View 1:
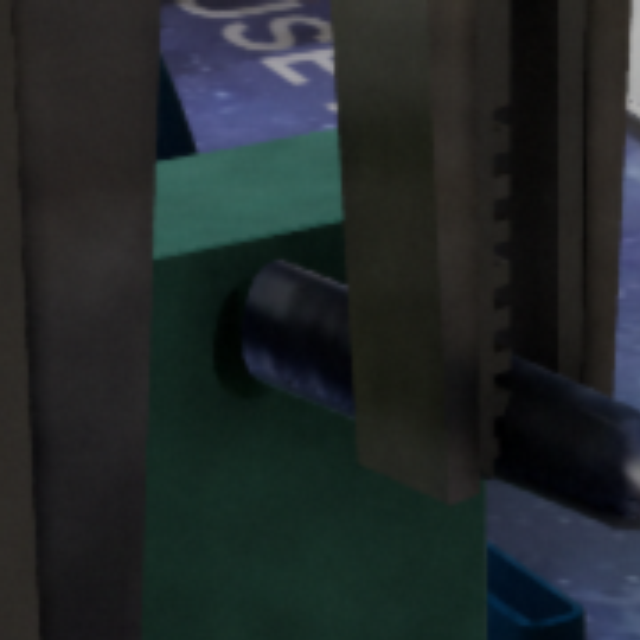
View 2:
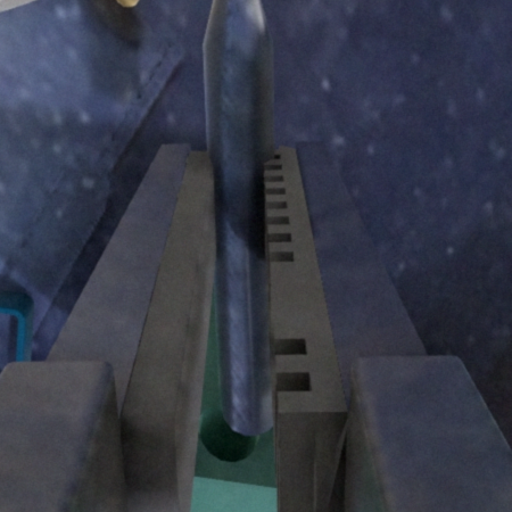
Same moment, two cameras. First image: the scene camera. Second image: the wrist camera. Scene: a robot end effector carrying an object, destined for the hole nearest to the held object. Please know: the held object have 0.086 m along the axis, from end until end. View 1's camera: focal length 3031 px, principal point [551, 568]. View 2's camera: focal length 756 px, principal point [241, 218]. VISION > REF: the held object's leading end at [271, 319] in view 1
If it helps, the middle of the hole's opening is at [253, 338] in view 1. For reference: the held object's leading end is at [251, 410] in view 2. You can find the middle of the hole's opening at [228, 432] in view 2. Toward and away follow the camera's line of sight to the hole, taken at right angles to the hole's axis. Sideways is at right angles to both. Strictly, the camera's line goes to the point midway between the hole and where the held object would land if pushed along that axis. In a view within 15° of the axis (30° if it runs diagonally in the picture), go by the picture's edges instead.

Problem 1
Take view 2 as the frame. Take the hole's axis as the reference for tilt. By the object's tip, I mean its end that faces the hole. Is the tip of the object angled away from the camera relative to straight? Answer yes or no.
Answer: yes

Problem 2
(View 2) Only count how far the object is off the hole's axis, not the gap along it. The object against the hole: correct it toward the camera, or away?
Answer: away

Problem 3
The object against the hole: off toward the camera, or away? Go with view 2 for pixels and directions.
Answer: toward the camera

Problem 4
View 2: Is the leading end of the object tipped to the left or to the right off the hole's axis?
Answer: right

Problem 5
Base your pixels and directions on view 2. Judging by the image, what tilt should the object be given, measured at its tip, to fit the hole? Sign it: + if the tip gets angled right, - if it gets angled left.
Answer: -11.4°
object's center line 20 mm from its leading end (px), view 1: [409, 377]
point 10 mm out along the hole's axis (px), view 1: [301, 371]
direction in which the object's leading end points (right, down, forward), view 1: [-0.70, -0.32, 0.64]
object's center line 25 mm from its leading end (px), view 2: [245, 240]
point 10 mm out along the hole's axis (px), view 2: [240, 374]
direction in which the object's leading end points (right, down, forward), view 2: [0.03, 0.93, 0.37]
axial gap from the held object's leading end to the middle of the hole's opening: 8 mm
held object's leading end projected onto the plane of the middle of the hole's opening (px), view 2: [241, 456]
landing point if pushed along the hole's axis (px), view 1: [234, 295]

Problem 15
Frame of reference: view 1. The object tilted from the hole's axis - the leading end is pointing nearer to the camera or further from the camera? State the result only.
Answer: nearer

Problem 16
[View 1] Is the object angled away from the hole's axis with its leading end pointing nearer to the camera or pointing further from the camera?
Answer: nearer

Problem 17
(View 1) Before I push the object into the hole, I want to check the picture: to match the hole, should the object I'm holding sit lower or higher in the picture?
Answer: lower

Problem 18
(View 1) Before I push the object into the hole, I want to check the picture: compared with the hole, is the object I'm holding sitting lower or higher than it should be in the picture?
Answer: higher
